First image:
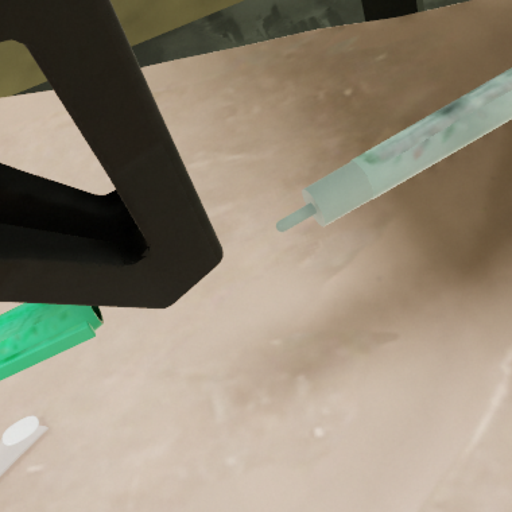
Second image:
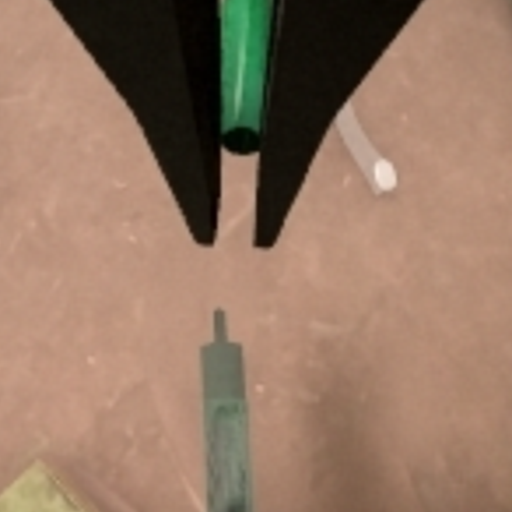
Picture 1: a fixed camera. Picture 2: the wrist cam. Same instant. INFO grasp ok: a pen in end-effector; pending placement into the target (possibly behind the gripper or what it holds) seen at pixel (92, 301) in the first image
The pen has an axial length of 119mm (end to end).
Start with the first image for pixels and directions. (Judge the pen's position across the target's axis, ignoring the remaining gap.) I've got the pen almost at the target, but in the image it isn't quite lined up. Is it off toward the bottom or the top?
bottom
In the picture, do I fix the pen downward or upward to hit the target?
Fix it upward in the picture.
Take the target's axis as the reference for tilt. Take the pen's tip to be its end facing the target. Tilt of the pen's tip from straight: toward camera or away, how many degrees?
Toward, 5°
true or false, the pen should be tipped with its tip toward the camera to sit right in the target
false
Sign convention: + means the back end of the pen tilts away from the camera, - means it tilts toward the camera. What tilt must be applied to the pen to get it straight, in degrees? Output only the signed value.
-5
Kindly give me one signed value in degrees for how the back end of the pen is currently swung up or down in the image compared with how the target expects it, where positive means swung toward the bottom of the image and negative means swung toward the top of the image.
-4°
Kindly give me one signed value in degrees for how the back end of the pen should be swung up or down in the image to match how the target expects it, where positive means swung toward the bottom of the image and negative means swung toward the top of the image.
+4°
